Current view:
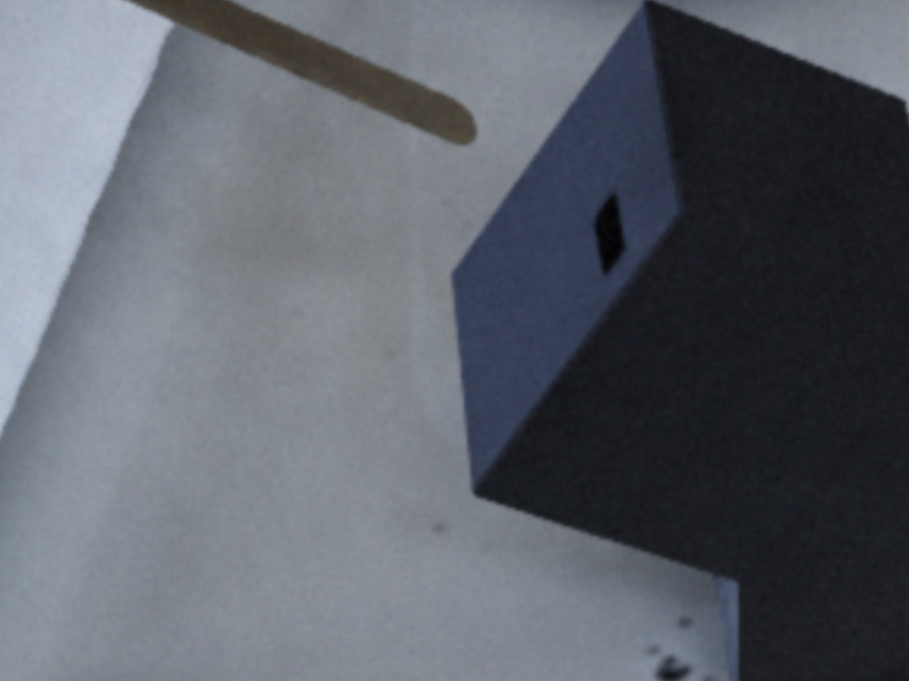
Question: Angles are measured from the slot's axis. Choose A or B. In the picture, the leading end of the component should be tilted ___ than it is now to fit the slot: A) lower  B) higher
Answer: B

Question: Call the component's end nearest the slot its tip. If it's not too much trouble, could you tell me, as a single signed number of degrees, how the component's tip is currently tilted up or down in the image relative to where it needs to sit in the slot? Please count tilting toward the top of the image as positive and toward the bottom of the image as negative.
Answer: -3°

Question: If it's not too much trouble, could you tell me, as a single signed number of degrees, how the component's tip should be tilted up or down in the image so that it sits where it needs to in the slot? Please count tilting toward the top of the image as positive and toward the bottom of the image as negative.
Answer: +3°

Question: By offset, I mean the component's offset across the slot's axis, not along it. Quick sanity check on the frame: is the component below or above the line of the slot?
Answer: Above

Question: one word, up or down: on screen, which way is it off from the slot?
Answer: up

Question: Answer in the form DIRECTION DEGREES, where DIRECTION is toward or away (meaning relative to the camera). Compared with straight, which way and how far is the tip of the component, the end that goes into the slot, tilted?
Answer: away 10
